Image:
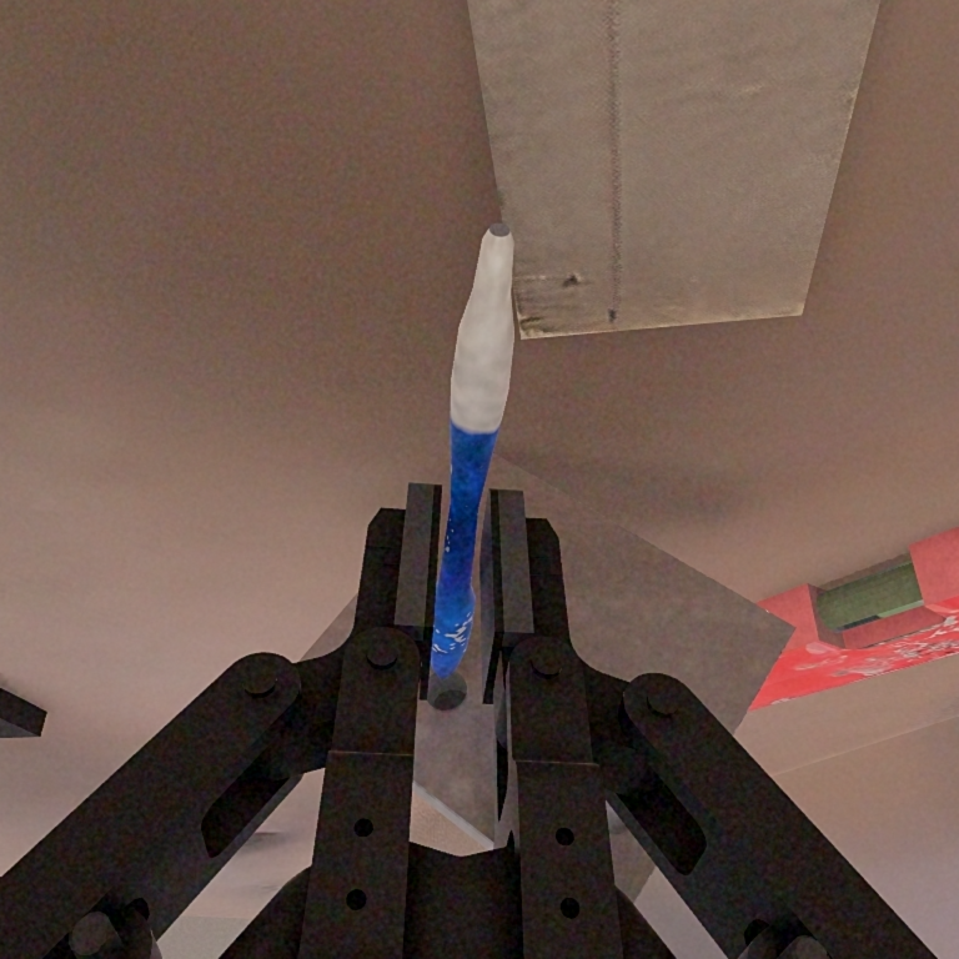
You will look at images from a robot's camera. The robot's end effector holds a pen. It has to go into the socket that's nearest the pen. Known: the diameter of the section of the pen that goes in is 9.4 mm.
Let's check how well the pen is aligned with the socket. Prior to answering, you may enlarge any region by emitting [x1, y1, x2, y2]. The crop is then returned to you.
[360, 620, 490, 750]
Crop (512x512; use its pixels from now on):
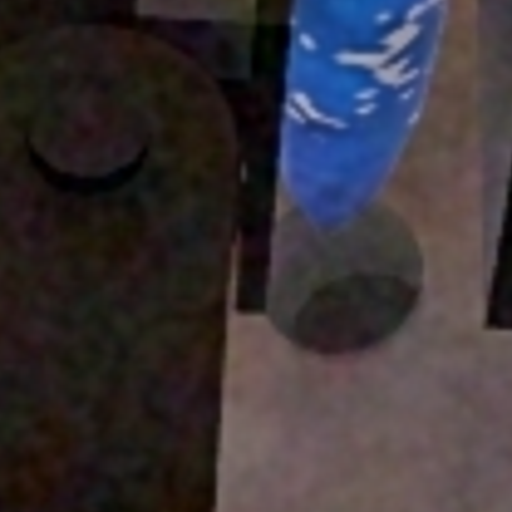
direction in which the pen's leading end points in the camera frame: [-0.09, 0.59, 0.81]
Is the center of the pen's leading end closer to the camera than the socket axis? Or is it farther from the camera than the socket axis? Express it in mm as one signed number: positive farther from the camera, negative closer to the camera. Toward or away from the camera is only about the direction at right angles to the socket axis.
0.8
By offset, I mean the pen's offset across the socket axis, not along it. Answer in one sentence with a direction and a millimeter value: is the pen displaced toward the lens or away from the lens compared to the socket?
It is displaced 0.8 mm away from the lens.
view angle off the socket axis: 18.9°
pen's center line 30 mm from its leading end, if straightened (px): (275, 68)
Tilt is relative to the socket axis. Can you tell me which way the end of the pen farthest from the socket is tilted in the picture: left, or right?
Right
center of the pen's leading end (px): (326, 225)
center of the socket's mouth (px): (339, 272)
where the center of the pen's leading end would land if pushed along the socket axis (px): (338, 261)
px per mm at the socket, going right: 14.1
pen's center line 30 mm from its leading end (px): (352, 33)
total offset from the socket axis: 0.8 mm
